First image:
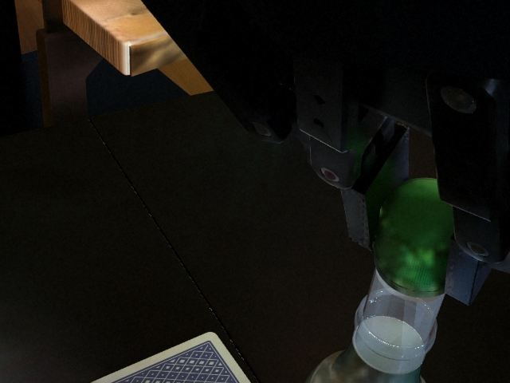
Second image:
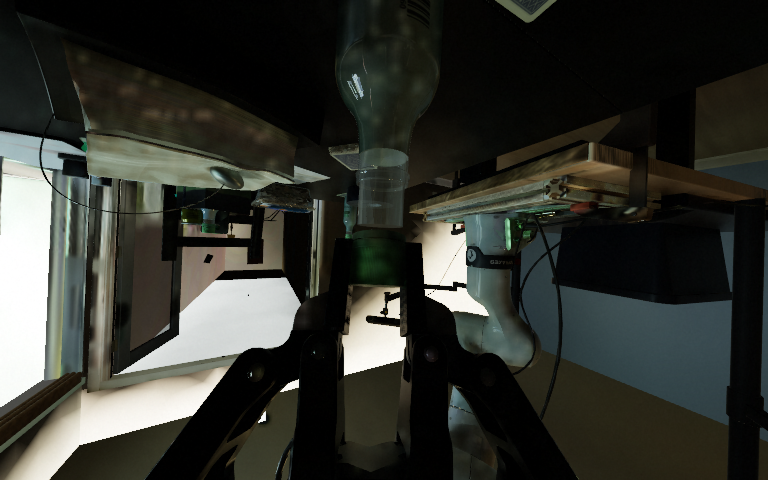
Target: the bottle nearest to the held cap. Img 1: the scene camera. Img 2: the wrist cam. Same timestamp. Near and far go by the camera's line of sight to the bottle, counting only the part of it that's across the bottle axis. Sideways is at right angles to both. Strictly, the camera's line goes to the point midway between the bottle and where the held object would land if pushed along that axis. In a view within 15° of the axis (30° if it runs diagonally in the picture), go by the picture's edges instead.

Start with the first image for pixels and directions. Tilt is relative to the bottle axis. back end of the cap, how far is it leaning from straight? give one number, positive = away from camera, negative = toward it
-14°
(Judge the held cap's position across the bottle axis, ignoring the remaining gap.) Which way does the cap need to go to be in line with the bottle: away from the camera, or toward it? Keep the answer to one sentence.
It needs to go toward the camera.
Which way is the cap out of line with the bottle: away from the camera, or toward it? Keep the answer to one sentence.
It is out of line away from the camera.
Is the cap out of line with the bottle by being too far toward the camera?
No
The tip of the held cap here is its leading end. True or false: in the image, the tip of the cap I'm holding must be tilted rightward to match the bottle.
False
